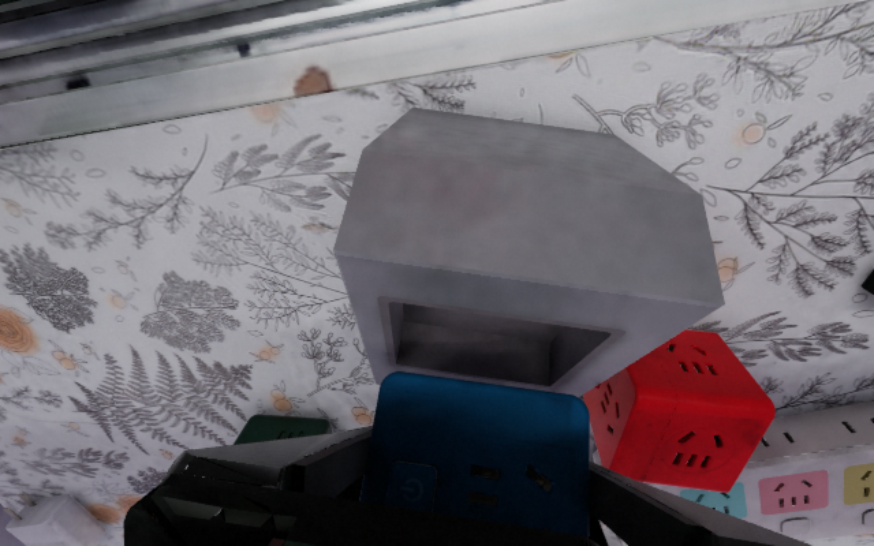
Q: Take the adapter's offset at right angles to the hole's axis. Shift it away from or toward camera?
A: Toward
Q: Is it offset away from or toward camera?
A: Away
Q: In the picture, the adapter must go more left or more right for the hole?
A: More right
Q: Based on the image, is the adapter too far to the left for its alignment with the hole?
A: Yes
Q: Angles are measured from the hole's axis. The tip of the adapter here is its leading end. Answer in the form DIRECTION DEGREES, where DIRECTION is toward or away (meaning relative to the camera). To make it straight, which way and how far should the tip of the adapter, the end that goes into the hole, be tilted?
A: away 8
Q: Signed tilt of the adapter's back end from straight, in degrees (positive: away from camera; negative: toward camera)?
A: +8°
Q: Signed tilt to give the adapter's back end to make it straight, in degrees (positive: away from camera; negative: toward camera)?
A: -8°
